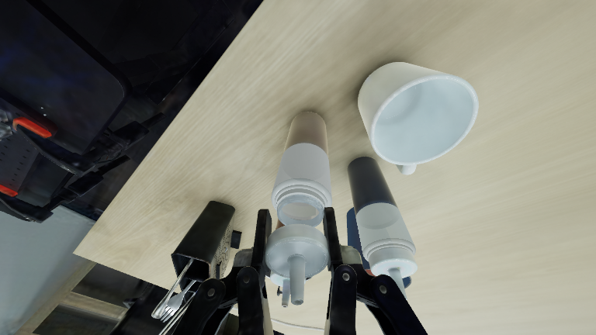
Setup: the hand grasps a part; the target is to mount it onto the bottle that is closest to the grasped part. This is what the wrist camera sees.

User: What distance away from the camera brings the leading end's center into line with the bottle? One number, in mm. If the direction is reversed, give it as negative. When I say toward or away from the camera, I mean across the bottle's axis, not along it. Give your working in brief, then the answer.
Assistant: Leading end at [297, 245], bottle at [299, 216]
Gap along the axis ≈ 20.6 mm
Pushed straight on, it lands at [299, 219]
Its miss has a component of 3.4 px further from the camera
Scale that way ≈ 0.84 px/mm
Offset = 3.4 / 0.84 = 4.0 mm
So: -4.0
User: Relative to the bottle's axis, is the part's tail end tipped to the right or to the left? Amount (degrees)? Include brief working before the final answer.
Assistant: Leading end at [297, 245]
30 mm back along its center line: [297, 294]
If it were straight, that would be at [292, 298]
The difference has a component of 4.8 px to the right
At about 1.91 px/mm, that's 4.8 / 1.91 = 2.5 mm
Its tail end leans asin(2.5 / 30) = 5° that way, so its leading end points to the left
So: Right, 5°
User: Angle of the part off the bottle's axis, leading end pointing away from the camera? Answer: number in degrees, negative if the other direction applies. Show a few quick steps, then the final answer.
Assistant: If it were straight, the part would be seen about 61° from end-on
It's seen about 51° from end-on
Its tail end leans 61 - 51 = 10° nearer to the camera, so its leading end points further from the camera
So: 10
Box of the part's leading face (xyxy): [266, 223, 327, 264]
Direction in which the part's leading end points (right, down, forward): [-0.01, -0.47, 0.88]
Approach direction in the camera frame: [0.08, -0.61, 0.79]
